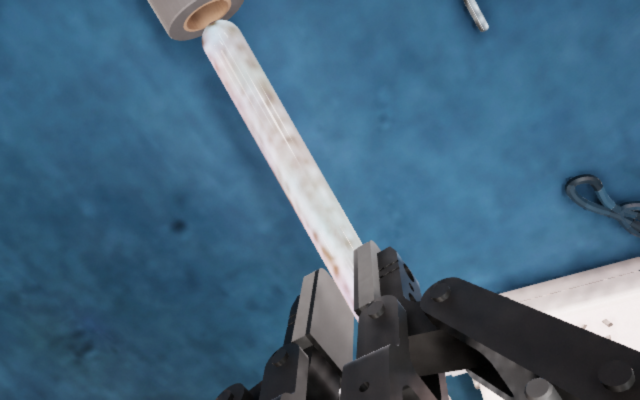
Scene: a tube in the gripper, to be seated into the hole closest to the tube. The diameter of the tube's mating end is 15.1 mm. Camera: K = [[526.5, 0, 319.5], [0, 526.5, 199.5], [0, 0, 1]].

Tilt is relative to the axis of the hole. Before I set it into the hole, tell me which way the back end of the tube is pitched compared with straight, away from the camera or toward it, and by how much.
Toward the camera by 4°
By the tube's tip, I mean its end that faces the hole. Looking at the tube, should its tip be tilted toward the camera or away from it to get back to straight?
toward
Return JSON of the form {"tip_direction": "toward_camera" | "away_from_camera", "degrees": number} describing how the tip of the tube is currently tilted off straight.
{"tip_direction": "away_from_camera", "degrees": 4}
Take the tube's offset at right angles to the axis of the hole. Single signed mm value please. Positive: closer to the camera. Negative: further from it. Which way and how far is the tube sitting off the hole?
-2.8
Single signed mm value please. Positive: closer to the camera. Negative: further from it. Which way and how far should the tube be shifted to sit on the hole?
2.8
